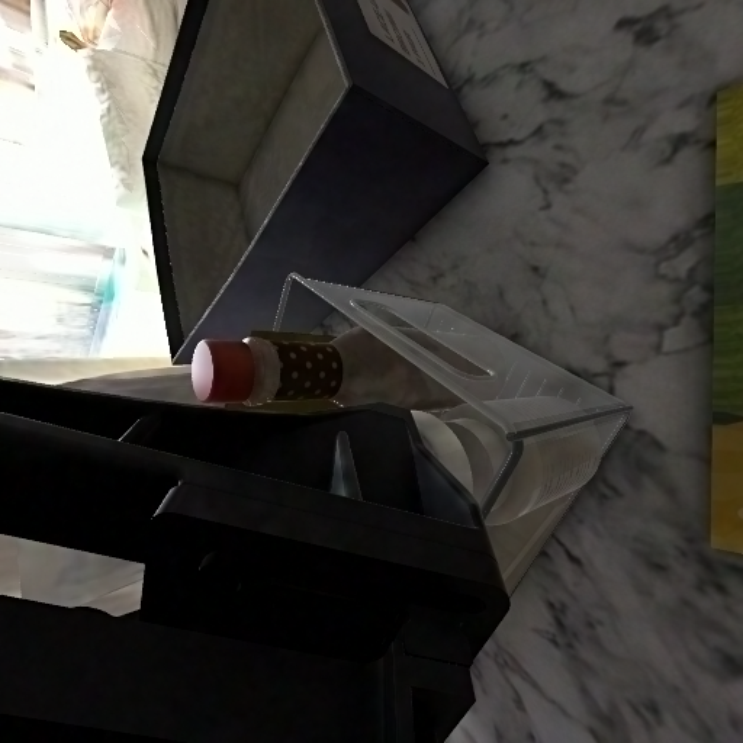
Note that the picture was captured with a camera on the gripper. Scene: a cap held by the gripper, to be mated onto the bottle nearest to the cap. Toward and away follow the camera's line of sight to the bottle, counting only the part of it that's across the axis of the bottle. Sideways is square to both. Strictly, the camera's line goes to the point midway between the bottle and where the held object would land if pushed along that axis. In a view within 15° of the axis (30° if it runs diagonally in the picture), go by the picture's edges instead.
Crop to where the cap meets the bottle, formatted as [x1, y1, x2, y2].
[290, 330, 530, 570]
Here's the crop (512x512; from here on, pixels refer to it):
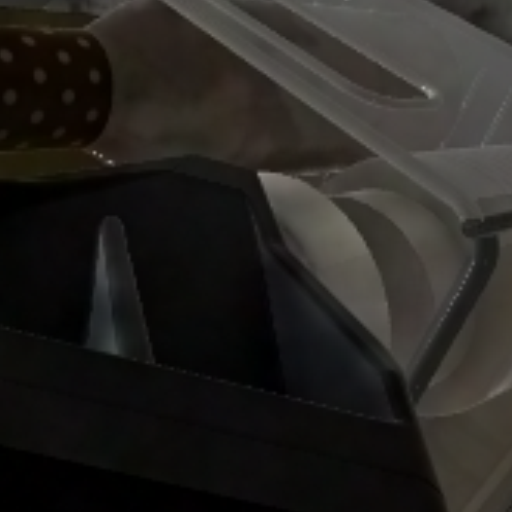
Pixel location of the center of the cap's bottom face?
(277, 299)
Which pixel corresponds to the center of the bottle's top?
(340, 300)
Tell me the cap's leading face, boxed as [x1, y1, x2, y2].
[185, 172, 393, 431]
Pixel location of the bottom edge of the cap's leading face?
(321, 432)
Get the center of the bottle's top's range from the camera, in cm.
17.3 cm
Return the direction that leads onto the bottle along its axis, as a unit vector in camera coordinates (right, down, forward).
[0.74, 0.00, 0.68]
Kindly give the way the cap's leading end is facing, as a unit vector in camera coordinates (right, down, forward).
[0.71, -0.06, 0.70]
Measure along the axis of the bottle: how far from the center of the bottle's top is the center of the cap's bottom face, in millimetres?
17 mm
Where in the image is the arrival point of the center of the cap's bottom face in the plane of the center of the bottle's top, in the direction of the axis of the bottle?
(336, 284)
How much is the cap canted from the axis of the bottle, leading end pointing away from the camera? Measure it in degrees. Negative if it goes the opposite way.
0
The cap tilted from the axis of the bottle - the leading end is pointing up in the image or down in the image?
Up
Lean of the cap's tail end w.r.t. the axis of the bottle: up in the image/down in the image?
Down
